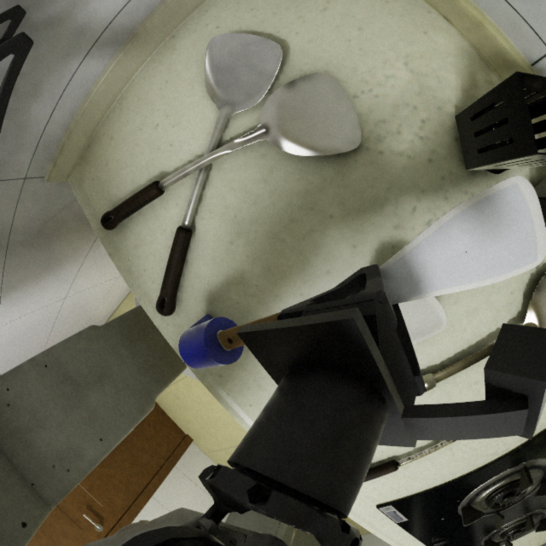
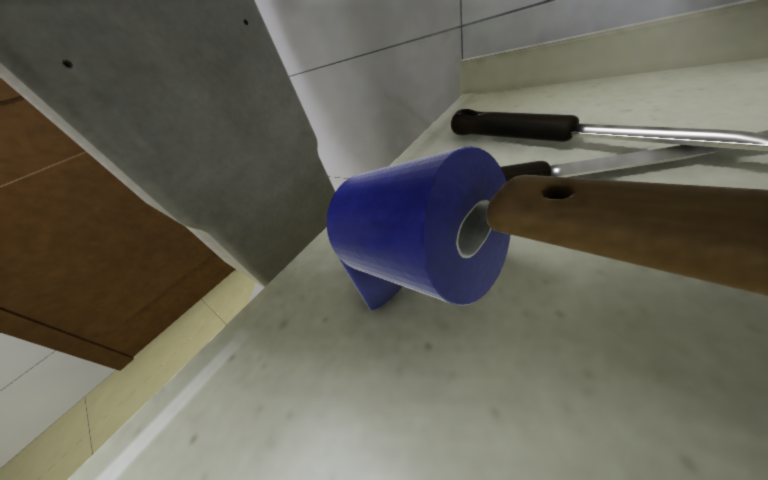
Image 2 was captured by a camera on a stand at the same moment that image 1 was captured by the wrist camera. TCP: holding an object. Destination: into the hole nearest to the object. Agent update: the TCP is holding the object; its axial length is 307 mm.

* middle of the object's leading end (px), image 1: (222, 341)
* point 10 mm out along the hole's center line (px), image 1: (230, 338)
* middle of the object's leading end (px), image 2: (495, 200)
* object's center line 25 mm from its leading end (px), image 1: (240, 335)
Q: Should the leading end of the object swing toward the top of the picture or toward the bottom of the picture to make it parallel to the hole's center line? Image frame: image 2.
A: down
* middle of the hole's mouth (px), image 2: (476, 228)
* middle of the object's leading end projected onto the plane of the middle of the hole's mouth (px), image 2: (473, 201)
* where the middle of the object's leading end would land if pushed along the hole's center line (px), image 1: (218, 342)
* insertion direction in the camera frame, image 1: [-0.69, 0.35, 0.63]
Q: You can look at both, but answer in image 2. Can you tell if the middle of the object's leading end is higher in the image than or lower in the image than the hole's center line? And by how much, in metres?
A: higher, 0.0088 m
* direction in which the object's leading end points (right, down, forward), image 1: [-0.81, 0.36, 0.47]
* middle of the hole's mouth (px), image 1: (224, 340)
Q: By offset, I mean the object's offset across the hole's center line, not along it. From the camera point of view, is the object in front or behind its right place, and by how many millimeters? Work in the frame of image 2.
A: In front, 2.9 mm
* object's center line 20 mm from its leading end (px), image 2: (581, 212)
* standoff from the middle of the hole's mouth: 0.0073 m
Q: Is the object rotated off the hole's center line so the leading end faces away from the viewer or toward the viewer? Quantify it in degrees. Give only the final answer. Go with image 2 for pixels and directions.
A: toward, 3.9 degrees
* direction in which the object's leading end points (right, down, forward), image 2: [-0.65, -0.27, 0.71]
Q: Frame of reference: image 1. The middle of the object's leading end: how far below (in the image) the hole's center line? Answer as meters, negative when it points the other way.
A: 0.0003
